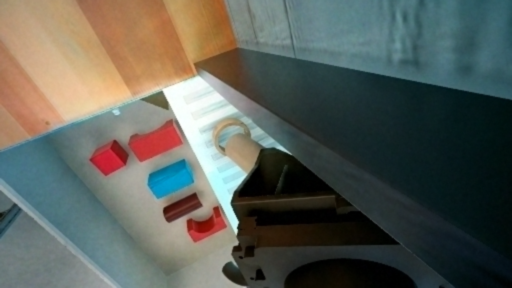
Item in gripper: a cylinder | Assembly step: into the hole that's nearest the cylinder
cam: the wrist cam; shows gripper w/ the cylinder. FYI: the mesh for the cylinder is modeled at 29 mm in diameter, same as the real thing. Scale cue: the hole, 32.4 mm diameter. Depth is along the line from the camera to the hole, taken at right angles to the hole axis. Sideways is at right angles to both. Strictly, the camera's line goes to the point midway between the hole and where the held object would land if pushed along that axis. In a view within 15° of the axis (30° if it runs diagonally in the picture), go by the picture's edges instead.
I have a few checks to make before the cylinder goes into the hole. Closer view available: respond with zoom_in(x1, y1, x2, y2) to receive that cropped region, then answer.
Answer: zoom_in(180, 90, 280, 190)
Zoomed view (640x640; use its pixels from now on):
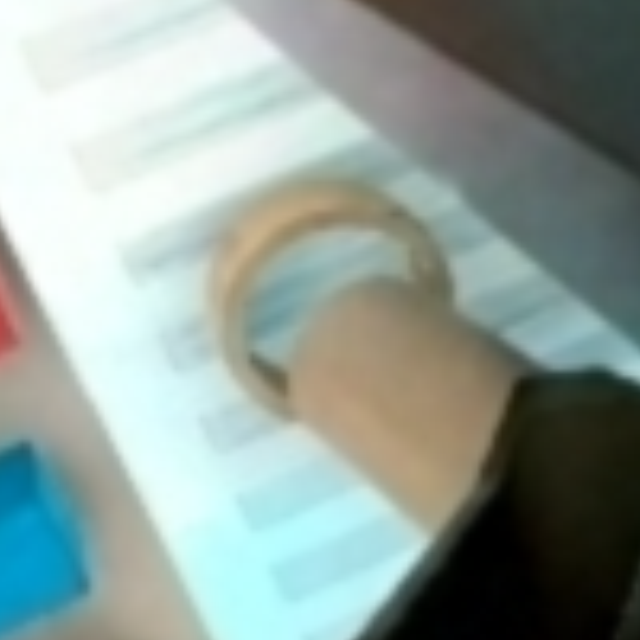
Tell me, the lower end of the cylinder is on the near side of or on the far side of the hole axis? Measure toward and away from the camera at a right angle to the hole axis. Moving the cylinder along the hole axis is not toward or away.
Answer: far side
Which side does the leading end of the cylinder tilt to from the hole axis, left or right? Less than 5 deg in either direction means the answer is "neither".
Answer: left
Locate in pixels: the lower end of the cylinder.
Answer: (370, 361)
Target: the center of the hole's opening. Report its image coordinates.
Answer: (341, 320)
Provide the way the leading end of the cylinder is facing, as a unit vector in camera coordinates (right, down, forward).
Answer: [-0.52, -0.34, 0.78]
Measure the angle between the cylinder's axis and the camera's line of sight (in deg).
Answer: 35
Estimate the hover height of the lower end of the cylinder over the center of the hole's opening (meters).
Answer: 0.0138
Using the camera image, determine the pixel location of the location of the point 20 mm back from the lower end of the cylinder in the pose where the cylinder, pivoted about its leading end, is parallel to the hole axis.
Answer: (404, 418)
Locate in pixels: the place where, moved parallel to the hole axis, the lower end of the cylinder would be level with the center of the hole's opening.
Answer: (348, 327)
